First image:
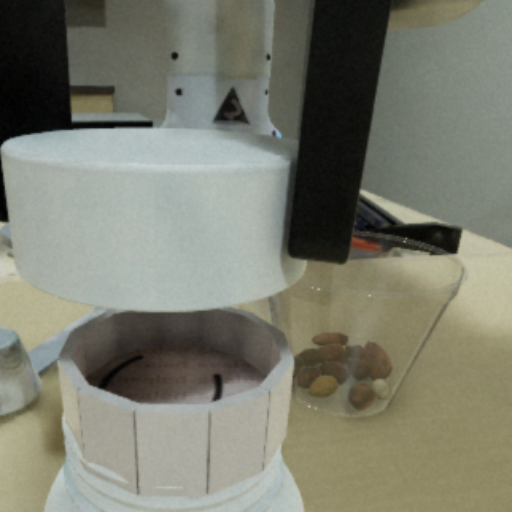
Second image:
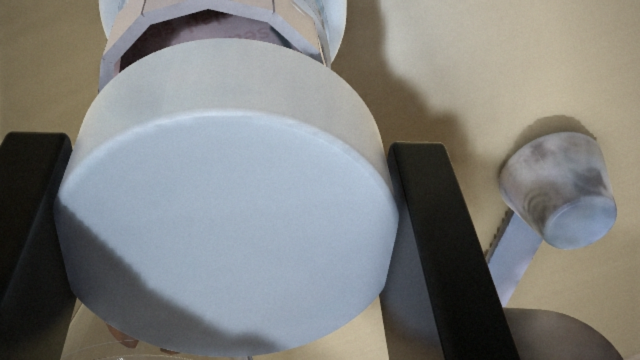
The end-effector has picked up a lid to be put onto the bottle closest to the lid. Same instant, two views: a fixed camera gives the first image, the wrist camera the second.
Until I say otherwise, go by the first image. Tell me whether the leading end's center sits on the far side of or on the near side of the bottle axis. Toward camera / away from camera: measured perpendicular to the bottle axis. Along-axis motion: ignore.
far side
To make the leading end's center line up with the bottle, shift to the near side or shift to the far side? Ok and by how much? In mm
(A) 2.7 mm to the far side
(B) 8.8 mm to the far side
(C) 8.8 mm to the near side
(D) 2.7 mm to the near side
D
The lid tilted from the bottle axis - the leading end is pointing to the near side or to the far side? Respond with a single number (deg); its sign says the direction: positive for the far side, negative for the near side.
1
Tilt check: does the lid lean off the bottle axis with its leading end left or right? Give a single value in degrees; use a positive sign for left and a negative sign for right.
1
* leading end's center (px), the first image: [162, 253]
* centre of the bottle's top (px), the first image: [177, 344]
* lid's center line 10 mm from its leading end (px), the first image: [162, 189]
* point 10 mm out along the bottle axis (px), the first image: [176, 288]
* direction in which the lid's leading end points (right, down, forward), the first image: [-0.02, 0.90, 0.43]
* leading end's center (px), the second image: [234, 174]
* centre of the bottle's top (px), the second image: [217, 108]
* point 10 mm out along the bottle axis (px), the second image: [215, 144]
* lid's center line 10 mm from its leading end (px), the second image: [232, 220]
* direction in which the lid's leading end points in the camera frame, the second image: [-0.08, -0.63, 0.77]
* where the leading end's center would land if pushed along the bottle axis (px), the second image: [235, 117]
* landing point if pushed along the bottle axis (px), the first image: [164, 337]
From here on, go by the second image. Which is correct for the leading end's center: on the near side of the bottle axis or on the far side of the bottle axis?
far side
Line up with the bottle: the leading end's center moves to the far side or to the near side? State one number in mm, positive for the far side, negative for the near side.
-1.6
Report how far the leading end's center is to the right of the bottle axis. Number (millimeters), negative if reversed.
3.0
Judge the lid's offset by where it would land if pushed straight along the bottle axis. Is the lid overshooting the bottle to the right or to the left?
right
